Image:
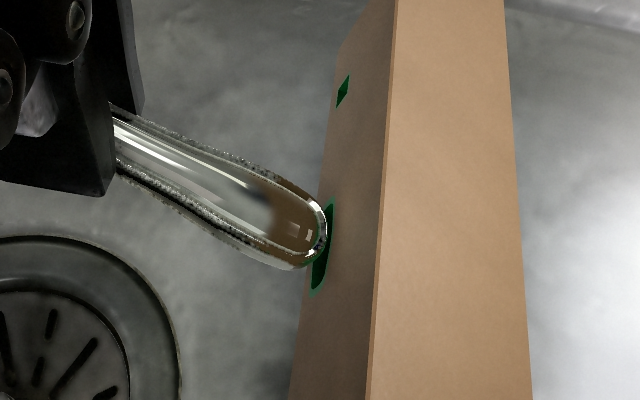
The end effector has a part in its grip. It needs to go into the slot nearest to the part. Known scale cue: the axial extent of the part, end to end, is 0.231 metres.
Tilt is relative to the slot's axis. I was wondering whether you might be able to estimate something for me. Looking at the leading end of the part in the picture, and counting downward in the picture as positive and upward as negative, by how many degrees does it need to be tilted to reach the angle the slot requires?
-9°

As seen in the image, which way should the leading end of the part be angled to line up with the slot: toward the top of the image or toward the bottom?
top

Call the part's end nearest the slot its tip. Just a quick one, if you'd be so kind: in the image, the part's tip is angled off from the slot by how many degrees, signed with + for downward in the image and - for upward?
+9°

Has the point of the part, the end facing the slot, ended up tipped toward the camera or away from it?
Away from it

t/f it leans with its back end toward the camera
true

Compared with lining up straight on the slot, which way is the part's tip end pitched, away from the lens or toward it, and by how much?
Away from the lens, 10°
